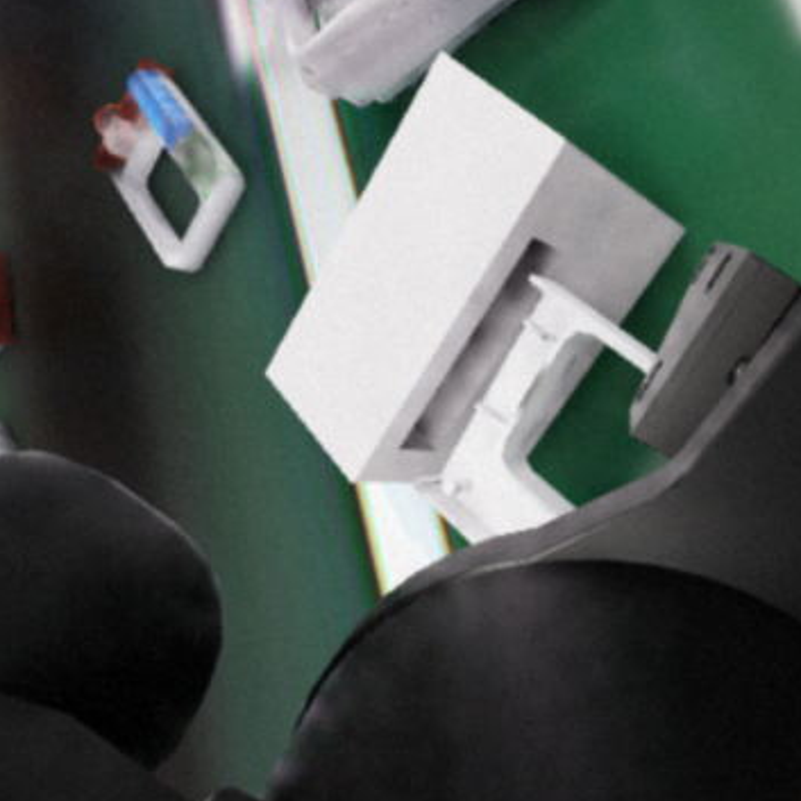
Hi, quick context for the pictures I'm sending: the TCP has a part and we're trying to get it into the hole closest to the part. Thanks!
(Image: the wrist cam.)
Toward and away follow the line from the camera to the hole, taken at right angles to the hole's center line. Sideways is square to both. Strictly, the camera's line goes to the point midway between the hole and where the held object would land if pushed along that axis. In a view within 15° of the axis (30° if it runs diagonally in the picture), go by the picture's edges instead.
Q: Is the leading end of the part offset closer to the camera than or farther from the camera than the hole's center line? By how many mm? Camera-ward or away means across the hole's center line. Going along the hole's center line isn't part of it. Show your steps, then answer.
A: Leading end at [481, 386], hole at [480, 353]
Gap along the axis ≈ 12.4 mm
Pushed straight in, it lands at [454, 358]
Its miss has a component of 15.0 px closer to the camera
Scale that way ≈ 2.25 px/mm
Offset = 15.0 / 2.25 = 6.7 mm
So: Closer, 6.7 mm
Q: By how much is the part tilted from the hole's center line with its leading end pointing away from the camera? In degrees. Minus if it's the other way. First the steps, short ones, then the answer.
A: Leading end at [481, 386]
30 mm back along its center line: [565, 456]
If it were straight, that would be at [555, 461]
The difference has a component of 3.7 px farther from the camera
At about 1.82 px/mm, that's 3.7 / 1.82 = 2.0 mm
Its back end leans asin(2.0 / 30) = 4° that way, so its leading end points closer to the camera
So: -4
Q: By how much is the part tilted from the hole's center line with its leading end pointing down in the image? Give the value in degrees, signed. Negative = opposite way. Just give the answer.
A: 5
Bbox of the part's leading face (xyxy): [412, 274, 554, 486]
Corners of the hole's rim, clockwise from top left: [533, 236], [566, 253], [436, 451], [398, 449]
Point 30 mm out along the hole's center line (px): [550, 421]
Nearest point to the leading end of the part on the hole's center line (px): [508, 379]
